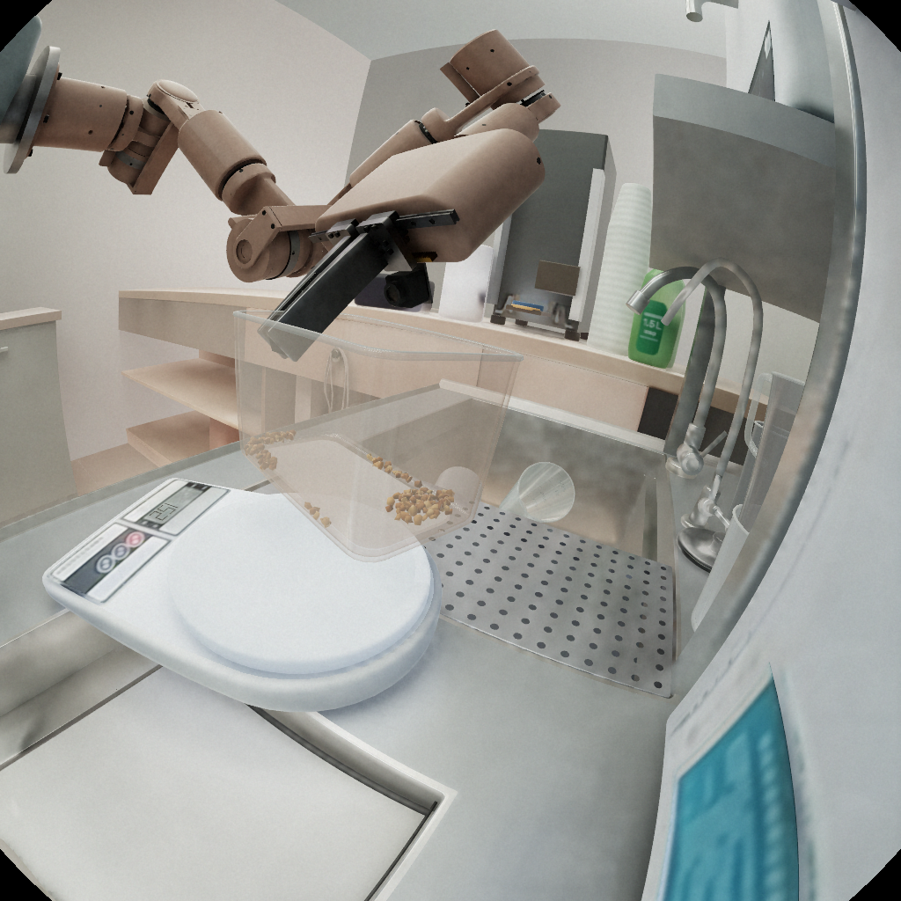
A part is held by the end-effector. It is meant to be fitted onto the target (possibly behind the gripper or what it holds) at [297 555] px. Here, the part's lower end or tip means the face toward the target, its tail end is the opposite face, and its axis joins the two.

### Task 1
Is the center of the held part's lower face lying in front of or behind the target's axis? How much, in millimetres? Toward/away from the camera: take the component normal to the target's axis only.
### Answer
behind, 15 mm
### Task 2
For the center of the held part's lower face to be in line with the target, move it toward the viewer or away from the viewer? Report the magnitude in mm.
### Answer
toward, 15 mm
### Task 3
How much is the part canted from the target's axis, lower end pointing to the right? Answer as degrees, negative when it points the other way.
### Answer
-1
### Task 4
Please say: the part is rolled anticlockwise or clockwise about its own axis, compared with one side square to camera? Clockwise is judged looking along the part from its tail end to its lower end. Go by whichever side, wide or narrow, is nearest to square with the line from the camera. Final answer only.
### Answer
anticlockwise
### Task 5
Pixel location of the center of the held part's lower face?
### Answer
(342, 482)
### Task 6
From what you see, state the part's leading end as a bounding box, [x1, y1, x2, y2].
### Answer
[236, 433, 480, 572]
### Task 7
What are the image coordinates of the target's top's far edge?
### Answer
(302, 491)
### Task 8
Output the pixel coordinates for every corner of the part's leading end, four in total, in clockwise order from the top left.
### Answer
(236, 449), (333, 433), (480, 521), (362, 572)
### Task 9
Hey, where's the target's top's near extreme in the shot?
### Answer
(294, 661)
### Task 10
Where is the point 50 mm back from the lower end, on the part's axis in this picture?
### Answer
(350, 388)
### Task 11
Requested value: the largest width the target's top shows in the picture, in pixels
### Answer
263 px
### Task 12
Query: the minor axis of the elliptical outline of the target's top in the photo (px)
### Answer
168 px
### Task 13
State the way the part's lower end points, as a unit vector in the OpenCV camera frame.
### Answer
[-0.16, 0.92, 0.35]
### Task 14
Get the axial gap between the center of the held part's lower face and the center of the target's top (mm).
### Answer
36 mm
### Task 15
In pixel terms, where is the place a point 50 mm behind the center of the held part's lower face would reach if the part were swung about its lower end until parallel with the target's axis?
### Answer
(348, 388)
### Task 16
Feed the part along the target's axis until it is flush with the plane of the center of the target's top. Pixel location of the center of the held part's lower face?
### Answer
(340, 539)
